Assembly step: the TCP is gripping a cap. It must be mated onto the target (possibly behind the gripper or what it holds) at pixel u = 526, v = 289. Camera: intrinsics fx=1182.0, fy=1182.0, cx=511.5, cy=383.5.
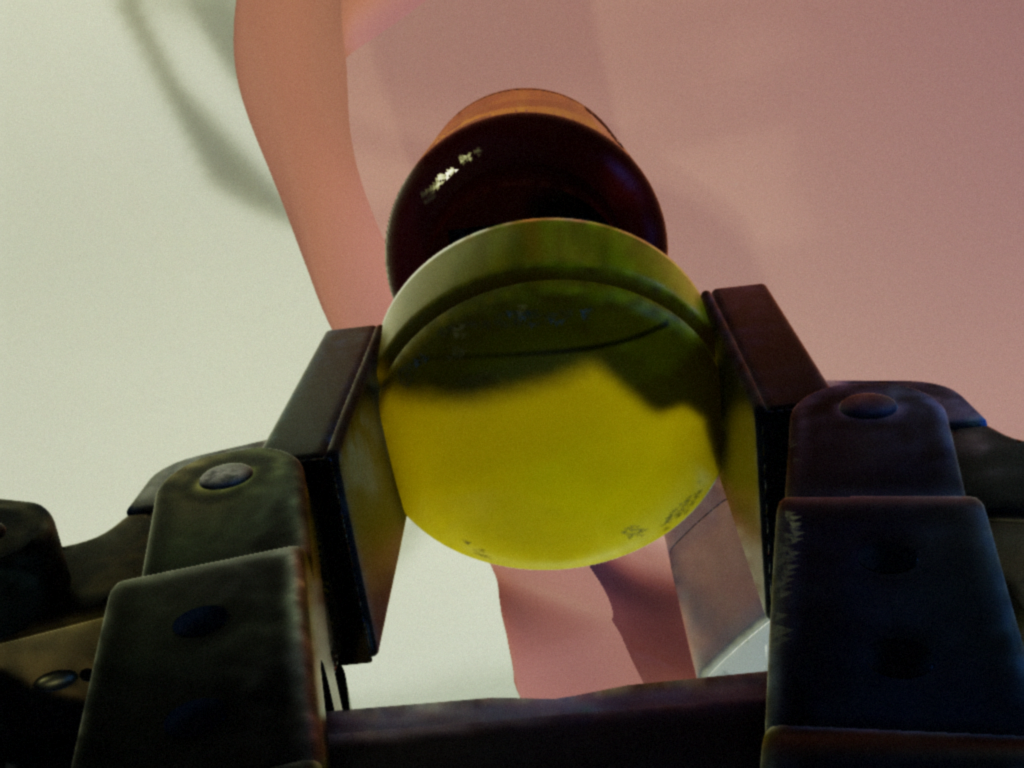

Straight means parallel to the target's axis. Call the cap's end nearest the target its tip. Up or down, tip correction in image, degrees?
Down 19.3°
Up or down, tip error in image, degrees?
Up 19.3°
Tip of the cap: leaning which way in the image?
Left
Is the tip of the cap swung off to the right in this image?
No.
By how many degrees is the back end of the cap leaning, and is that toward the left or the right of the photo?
2.6°, toward the right.
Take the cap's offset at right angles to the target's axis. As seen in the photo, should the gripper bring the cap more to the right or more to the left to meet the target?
It should bring it more to the left.
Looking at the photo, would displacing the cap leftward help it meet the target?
Yes
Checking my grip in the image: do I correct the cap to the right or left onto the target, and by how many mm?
Left, 2.2 mm
